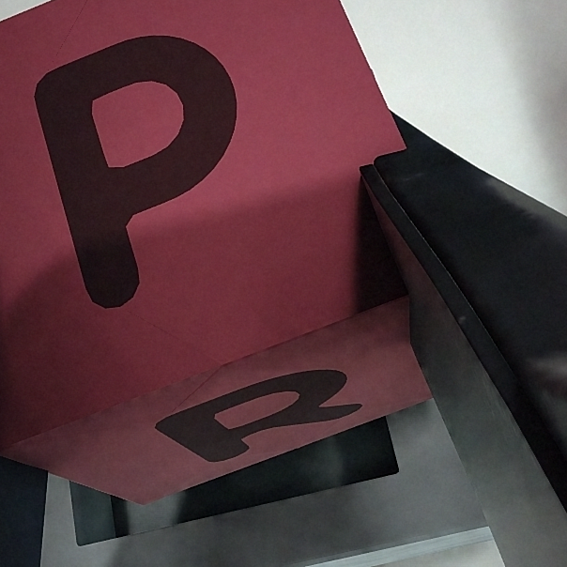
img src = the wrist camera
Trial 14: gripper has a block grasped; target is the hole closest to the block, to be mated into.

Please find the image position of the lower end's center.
(247, 297)
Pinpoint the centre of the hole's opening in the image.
(205, 352)
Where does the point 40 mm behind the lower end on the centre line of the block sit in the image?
(177, 190)
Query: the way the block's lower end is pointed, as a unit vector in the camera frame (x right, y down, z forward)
[0.20, 0.34, 0.92]
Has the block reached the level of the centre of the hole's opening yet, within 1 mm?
no
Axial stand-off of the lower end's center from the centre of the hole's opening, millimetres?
8.9 mm
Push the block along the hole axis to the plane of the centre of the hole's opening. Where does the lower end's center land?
(258, 314)
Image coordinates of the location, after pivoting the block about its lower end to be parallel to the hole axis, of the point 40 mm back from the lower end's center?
(178, 189)
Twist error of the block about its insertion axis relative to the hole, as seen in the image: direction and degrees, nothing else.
counterclockwise 7°
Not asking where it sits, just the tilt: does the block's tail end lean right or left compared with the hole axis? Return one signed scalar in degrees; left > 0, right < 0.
0
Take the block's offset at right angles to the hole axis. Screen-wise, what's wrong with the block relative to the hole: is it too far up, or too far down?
It's too far up on the screen.
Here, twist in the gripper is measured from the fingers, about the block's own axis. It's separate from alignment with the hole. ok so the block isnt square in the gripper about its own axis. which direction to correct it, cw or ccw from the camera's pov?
cw
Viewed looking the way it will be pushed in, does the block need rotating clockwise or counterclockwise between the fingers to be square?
clockwise
